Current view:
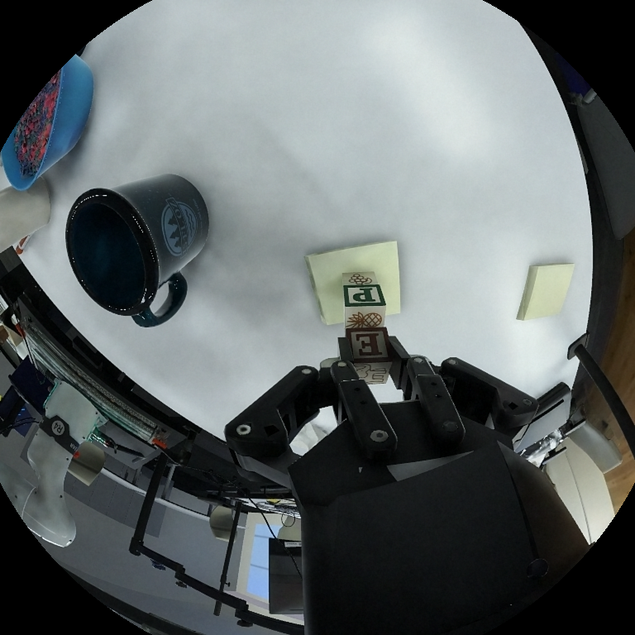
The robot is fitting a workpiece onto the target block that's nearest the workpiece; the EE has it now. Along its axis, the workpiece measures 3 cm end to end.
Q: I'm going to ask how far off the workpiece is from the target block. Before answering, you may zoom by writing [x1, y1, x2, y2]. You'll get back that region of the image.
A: [320, 290, 430, 400]
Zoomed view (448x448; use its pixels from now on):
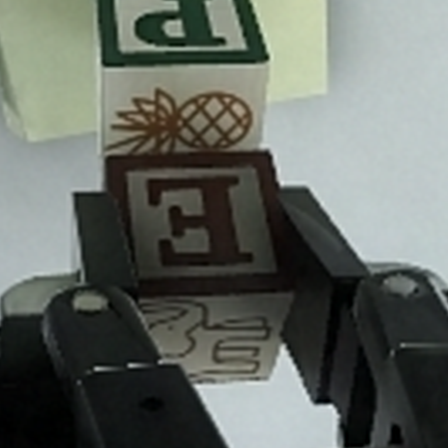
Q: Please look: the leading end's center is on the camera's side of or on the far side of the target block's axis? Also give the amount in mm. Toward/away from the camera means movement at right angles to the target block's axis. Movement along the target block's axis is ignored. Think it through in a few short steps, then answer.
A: Leading end at (181, 204), target block at (183, 129)
Gap along the axis ≈ 5.3 mm
Pushed straight on, it lands at (178, 185)
Its miss has a component of 54.6 px away from the camera
Scale that way ≈ 4.19 px/mm
Offset = 54.6 / 4.19 = 13.0 mm
Final answer: 13.0 mm to the far side
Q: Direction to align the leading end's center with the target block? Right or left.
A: Right
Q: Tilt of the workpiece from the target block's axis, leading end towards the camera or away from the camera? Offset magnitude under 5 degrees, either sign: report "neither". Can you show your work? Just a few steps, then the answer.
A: Leading end at (181, 204)
20 mm back along its center line: (193, 295)
If it were straight, that would be at (192, 283)
The difference has a component of 13.1 px away from the camera
At about 3.97 px/mm, that's 13.1 / 3.97 = 3.3 mm
Its rear end leans asin(3.3 / 20) = 9° that way, so its leading end points towards the camera
Final answer: Towards
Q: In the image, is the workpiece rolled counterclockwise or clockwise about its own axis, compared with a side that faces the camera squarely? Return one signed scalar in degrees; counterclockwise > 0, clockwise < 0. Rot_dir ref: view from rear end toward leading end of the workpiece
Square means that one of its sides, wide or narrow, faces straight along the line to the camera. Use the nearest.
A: -11
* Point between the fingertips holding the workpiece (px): (188, 241)
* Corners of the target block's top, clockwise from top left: (99, 63), (272, 58), (256, 189), (100, 194)
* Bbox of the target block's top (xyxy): [99, 58, 272, 194]
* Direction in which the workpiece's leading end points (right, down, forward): [0.01, -0.72, 0.70]
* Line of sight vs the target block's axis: 38 degrees
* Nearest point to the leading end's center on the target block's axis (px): (186, 148)
